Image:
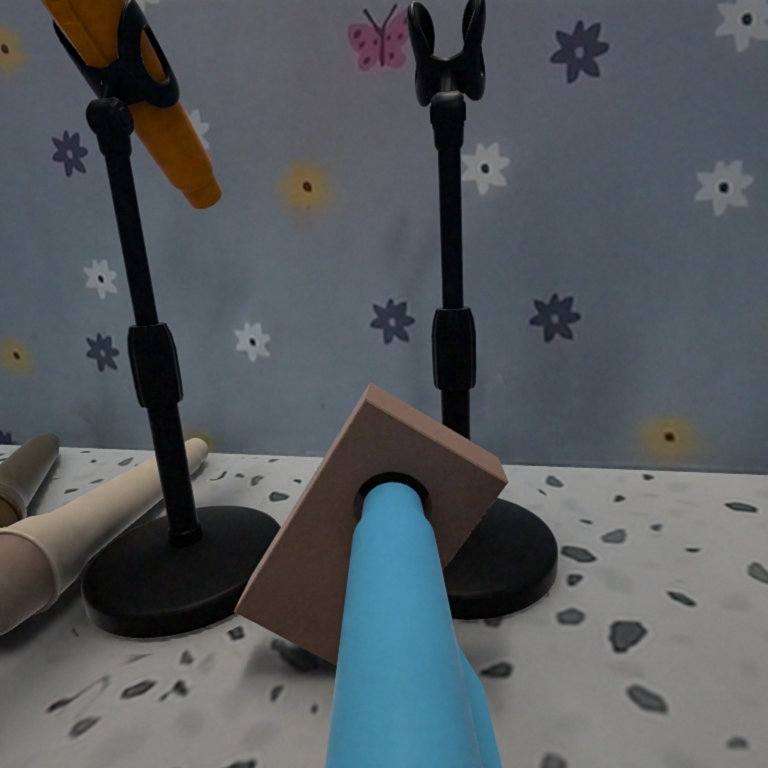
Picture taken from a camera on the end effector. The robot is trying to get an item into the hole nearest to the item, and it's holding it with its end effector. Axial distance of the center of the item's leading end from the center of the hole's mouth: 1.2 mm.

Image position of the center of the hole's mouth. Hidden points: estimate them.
(392, 508)

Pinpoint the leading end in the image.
(392, 505)

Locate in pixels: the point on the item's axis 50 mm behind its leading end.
(396, 600)

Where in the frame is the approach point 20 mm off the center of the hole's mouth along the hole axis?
(390, 535)

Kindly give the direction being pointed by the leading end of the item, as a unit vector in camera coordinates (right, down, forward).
[-0.01, -0.34, 0.94]

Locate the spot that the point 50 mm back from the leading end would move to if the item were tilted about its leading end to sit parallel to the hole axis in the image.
(386, 588)

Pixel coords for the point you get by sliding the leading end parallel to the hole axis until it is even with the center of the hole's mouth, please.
(392, 504)

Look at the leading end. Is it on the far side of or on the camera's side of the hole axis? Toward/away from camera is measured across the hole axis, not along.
camera's side

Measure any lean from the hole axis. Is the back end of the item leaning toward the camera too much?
No

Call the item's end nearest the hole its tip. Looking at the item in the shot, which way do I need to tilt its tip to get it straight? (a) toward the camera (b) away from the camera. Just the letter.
b

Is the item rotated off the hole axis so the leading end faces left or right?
left

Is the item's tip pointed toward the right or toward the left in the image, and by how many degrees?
Toward the left, 4°
